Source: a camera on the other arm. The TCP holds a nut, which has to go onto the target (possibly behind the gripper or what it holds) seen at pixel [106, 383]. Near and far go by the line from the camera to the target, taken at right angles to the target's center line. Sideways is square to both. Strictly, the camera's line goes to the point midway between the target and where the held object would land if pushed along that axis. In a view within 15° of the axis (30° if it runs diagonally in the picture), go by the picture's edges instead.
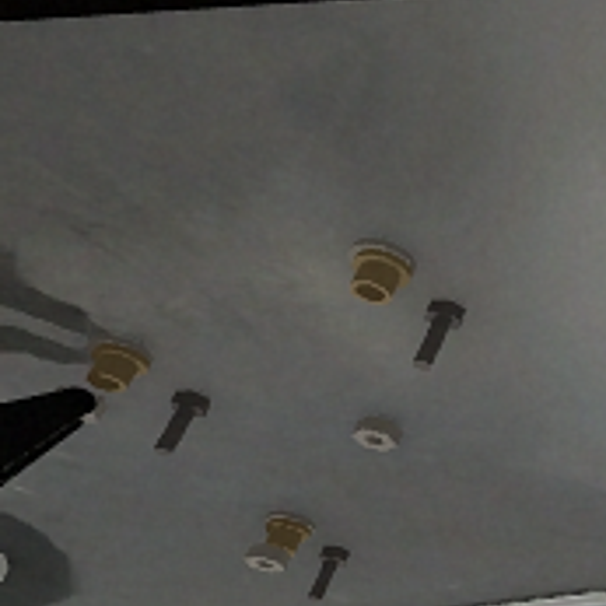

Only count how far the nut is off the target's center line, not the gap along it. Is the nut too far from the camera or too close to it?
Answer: Too far from the camera, by 7.2 mm.
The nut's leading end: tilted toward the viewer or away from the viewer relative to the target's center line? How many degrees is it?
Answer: Toward, 4°
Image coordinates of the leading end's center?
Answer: (83, 396)
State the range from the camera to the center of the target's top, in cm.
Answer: 46.1 cm
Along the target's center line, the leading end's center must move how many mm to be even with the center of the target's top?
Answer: 2.8 mm
